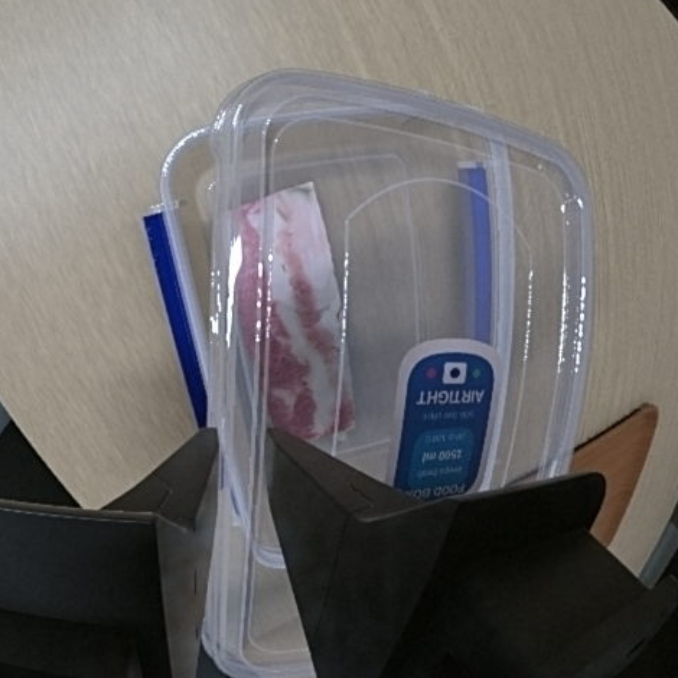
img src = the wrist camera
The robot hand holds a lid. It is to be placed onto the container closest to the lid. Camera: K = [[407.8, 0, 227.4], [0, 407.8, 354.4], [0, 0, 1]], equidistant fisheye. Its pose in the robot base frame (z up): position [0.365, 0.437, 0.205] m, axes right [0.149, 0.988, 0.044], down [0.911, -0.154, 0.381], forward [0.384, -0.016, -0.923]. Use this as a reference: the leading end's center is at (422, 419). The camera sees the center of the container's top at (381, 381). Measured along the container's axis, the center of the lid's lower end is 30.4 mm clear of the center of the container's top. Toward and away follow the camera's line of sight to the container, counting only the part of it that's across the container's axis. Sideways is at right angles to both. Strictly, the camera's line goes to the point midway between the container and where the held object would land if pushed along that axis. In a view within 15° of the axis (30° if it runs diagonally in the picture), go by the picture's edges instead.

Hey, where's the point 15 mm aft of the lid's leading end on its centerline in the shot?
(446, 433)

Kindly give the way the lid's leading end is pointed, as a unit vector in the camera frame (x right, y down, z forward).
[-0.07, -0.14, 0.99]

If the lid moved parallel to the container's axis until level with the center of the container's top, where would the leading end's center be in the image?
(387, 379)

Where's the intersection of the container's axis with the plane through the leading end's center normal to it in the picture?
(414, 422)

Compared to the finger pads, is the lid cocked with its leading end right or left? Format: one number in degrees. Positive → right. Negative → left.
-0.9

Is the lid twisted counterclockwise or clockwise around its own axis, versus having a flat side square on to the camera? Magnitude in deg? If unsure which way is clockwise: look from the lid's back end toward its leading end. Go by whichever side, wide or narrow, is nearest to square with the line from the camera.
counterclockwise, 26.0°

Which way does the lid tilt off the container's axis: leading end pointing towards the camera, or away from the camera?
away

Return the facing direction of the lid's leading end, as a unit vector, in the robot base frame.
[0.24, -0.06, -0.97]

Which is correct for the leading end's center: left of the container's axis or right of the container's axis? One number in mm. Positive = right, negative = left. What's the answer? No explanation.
2

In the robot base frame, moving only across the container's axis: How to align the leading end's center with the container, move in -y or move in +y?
-y

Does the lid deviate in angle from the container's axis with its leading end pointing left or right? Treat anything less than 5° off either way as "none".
left

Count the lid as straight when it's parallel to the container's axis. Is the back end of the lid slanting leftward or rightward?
It slants rightward.

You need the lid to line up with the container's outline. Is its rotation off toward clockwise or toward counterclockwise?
It's off toward clockwise.

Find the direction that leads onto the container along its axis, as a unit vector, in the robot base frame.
[0.00, 0.00, -1.00]

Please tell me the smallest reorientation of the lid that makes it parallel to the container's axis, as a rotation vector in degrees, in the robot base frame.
[4, 14, 0]
